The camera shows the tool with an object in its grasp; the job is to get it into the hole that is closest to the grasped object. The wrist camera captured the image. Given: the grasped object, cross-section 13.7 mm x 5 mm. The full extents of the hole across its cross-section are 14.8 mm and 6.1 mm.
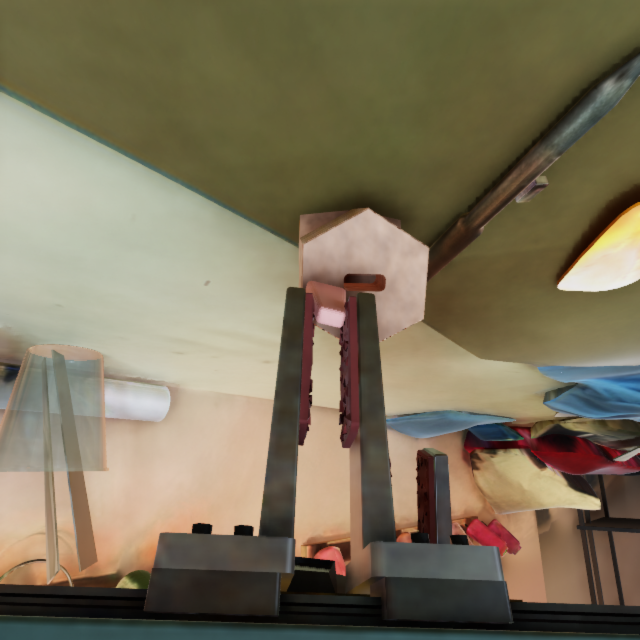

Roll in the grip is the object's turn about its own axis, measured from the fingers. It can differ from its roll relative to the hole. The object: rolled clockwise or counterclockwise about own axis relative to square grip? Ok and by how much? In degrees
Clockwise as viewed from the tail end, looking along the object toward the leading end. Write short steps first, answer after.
Across its leading end, its midline runs from (306, 285) to (344, 295)
Square in the fingers, that would run from (305, 288) to (345, 291)
So it's rolled about 9° clockwise
Answer: clockwise, 9°
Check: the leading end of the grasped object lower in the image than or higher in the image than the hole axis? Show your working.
Leading end at (325, 290), hole at (364, 282)
Gap along the axis ≈ 2.2 mm
Pushed straight in, it lands at (325, 289)
Its miss has a component of 6.5 px toward the bottom of the picture
Scale that way ≈ 2.83 px/mm
Offset = 6.5 / 2.83 = 2.3 mm
Answer: lower
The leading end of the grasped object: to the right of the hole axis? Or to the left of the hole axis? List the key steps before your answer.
Leading end at (325, 290), hole at (364, 282)
Gap along the axis ≈ 2.2 mm
Pushed straight in, it lands at (325, 289)
Its miss has a component of 39.5 px left
Scale that way ≈ 2.84 px/mm
Offset = 39.5 / 2.84 = 13.9 mm
Answer: left
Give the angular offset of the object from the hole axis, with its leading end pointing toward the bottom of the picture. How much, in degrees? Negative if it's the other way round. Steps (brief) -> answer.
Leading end at (325, 290)
30 mm back along its center line: (330, 314)
If it were straight, that would be at (333, 306)
The difference has a component of 8.0 px toward the bottom of the picture
At about 3.44 px/mm, that's 8.0 / 3.44 = 2.3 mm
Its tail end leans asin(2.3 / 30) = 4° that way, so its leading end points toward the top of the picture
Answer: -4
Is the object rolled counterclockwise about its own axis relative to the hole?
no
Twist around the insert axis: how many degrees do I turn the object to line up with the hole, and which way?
13°, counterclockwise
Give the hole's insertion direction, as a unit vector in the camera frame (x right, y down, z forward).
[-0.06, -0.21, 0.98]
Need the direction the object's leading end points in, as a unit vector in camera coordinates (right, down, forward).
[-0.03, -0.29, 0.96]
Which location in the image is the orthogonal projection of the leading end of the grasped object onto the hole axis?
(365, 283)
